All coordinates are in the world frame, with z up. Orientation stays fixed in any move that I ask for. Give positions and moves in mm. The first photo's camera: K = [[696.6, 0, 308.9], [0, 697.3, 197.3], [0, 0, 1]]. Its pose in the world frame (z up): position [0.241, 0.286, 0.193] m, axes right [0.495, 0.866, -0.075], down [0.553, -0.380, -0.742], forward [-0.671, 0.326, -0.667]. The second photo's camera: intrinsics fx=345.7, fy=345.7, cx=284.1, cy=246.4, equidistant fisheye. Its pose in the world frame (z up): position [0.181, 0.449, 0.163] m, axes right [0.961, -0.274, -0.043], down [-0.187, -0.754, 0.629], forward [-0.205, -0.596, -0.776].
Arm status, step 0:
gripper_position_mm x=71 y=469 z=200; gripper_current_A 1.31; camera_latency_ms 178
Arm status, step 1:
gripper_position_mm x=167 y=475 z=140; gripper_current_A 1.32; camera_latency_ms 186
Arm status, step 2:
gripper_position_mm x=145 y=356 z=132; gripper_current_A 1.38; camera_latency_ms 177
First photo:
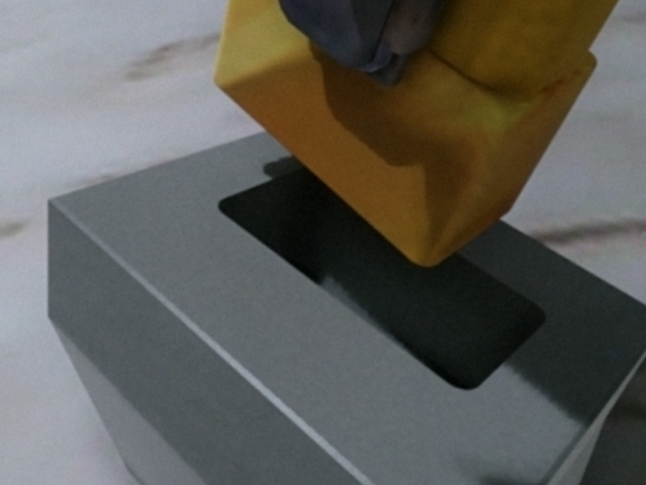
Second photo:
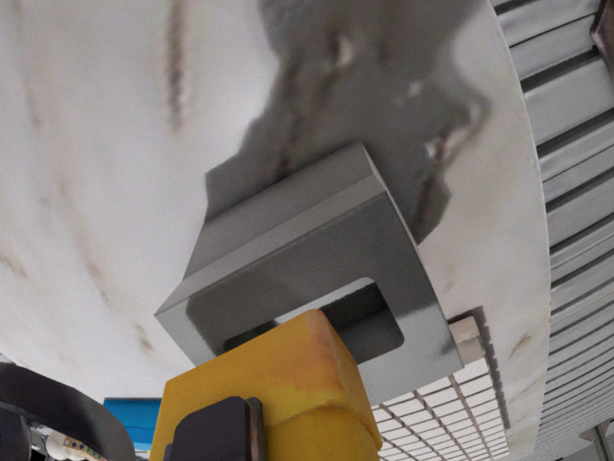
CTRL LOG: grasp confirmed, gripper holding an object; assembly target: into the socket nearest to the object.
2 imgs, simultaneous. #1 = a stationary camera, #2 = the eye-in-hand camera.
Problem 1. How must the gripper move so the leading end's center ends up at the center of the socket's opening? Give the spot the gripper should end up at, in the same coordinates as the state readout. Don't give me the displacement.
x=162 y=349 z=115

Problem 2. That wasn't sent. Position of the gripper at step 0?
x=71 y=469 z=200

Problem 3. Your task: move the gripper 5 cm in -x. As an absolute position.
x=95 y=356 z=132
